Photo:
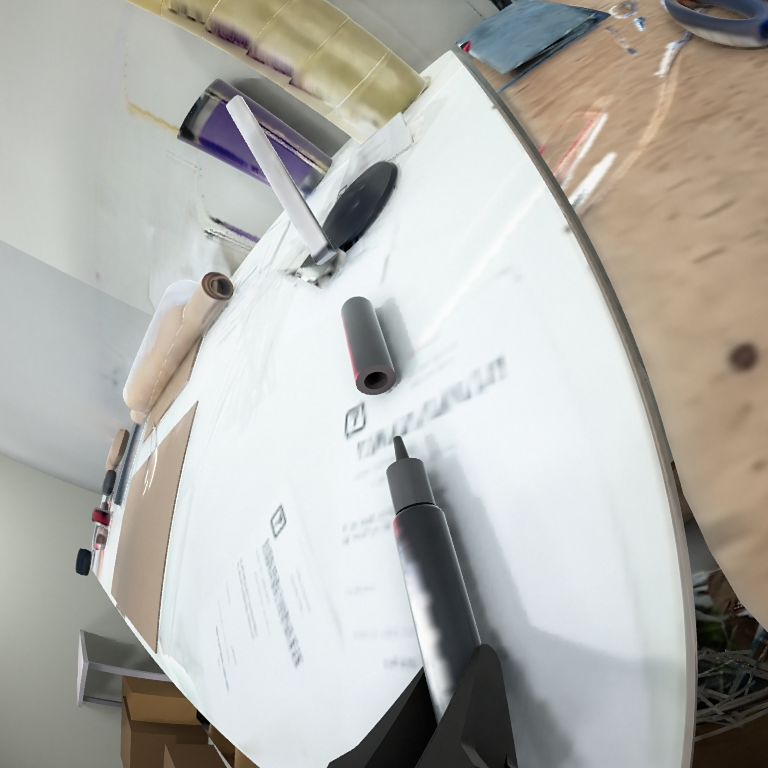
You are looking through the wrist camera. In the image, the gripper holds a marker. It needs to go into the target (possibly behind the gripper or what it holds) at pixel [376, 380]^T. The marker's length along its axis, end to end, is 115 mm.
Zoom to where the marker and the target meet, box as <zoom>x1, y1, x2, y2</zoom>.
<zoom>240, 330, 490, 580</zoom>
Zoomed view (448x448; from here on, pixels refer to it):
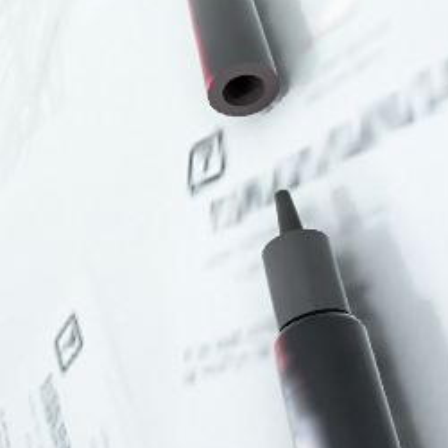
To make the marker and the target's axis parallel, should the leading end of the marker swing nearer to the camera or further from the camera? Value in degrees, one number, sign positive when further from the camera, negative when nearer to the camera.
-2.9
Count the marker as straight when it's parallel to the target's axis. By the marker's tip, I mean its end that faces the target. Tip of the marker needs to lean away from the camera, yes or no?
No
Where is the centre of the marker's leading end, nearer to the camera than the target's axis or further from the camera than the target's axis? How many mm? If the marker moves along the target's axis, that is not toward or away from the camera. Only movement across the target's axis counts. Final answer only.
2.0 mm nearer
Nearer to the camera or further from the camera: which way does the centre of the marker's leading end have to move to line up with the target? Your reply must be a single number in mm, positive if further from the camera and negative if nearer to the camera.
2.0
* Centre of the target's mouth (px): [243, 90]
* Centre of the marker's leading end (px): [281, 193]
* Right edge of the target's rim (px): [265, 84]
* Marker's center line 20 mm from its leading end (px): [305, 288]
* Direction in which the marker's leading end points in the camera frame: [-0.17, -0.67, 0.72]
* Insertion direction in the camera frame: [-0.20, -0.70, 0.69]
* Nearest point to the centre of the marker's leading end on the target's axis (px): [274, 202]
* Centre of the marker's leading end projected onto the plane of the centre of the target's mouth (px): [250, 82]
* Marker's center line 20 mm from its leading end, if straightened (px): [309, 290]
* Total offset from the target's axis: 2.6 mm
